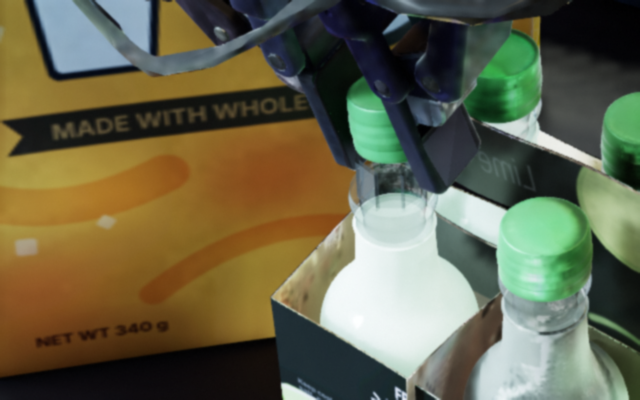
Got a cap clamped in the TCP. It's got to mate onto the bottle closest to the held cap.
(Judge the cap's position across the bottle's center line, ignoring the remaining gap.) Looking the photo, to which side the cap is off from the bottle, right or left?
Right
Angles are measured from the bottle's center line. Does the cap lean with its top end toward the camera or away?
away
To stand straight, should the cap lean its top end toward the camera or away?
toward
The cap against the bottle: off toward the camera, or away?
away
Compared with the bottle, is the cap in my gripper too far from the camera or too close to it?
It's too far from the camera.
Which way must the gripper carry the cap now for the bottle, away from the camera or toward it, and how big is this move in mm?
Toward the camera, 1.1 mm.
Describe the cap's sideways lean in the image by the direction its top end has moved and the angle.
Left, 6°
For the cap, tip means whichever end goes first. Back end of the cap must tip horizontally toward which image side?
Right
